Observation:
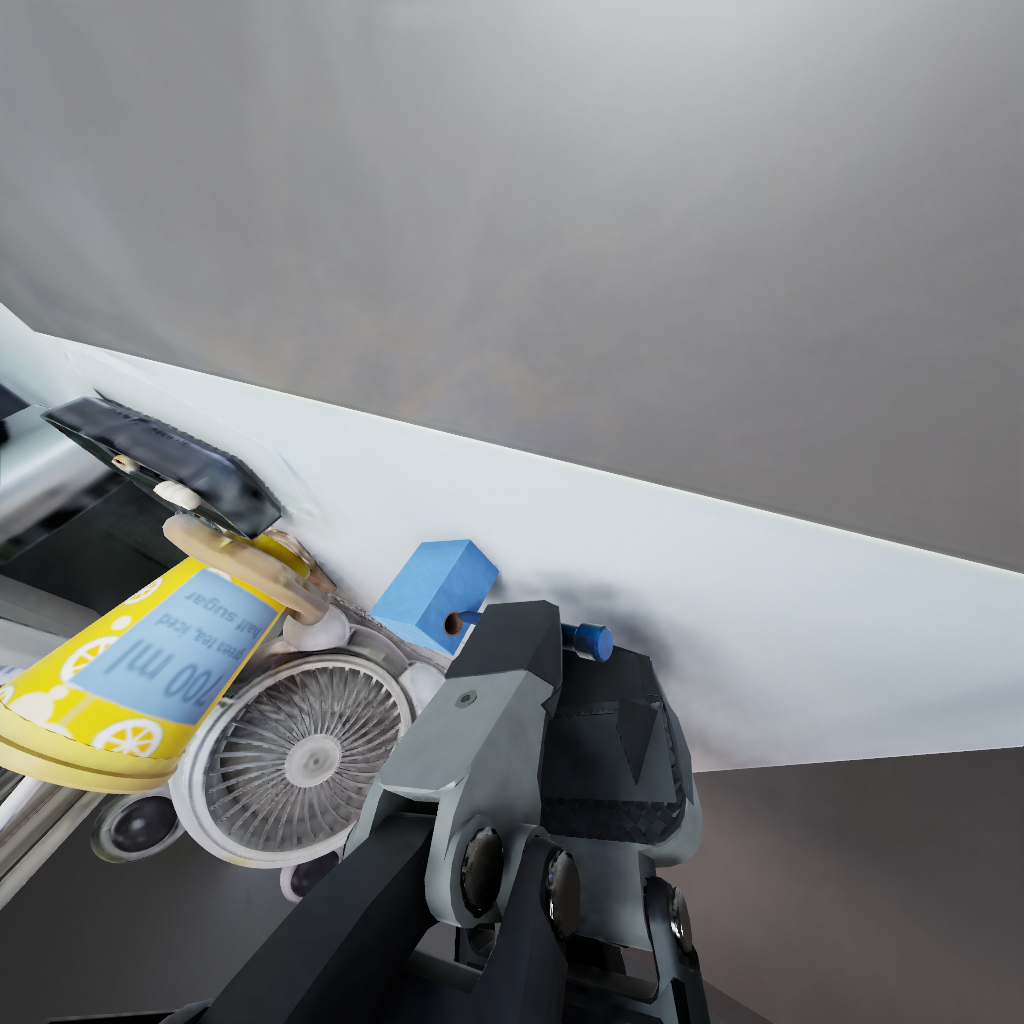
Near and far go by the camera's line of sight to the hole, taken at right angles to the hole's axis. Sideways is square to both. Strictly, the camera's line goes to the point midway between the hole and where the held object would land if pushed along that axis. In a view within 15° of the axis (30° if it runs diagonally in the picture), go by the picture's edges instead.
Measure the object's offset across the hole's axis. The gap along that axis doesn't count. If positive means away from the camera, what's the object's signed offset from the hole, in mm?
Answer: +1.5 mm
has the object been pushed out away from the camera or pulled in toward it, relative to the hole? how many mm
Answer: pushed out away from the camera, 1.5 mm
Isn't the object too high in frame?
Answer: Yes
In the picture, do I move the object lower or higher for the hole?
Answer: Move it lower in the picture.
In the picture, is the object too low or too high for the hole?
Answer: It's too high in the picture.
